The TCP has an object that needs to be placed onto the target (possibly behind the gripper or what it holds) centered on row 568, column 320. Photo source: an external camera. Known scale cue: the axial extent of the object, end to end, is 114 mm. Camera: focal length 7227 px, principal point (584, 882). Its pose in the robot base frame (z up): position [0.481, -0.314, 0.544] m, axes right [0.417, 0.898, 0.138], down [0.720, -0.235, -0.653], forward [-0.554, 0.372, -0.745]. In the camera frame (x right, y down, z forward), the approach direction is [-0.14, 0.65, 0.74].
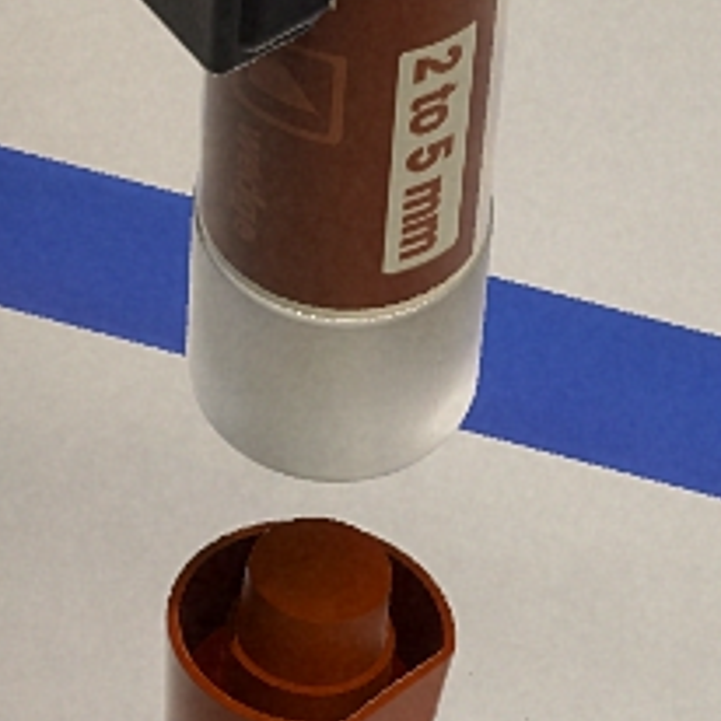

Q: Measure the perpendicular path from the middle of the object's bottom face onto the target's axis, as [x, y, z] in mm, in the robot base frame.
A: [-1.3, 2.2, 0.0]
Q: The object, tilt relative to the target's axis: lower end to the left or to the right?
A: right
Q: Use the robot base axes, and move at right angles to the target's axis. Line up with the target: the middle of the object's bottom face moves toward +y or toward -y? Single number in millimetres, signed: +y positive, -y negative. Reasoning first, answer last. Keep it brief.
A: Move to the right ≈ 1.2 mm, along [0.50, 0.87, 0.00]
Move away from the viewer ≈ 2.3 mm, along [-0.87, 0.50, 0.00]
y: 1.2 × 0.87 + 2.3 × 0.5 = 2.2 mm
Final answer: 2.2
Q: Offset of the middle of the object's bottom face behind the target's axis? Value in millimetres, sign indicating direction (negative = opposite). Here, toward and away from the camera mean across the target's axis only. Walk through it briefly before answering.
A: Lower end at (332, 366), target at (320, 568)
Gap along the axis ≈ 20.1 mm
Pushed straight on, it lands at (296, 591)
Its miss has a component of 25.8 px toward the viewer
Scale that way ≈ 11.4 px/mm
Offset = 25.8 / 11.4 = 2.3 mm
Final answer: -2.3
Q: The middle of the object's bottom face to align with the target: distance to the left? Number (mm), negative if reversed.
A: -1.2
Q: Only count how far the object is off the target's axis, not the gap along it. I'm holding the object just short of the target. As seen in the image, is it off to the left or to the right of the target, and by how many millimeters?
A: To the left, 1.2 mm
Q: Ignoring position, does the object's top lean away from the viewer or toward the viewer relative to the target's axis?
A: toward
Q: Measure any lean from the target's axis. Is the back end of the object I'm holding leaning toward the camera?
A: Yes.
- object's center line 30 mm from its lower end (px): (353, 58)
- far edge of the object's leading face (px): (349, 250)
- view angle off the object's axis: 36°
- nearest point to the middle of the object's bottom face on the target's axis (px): (356, 344)
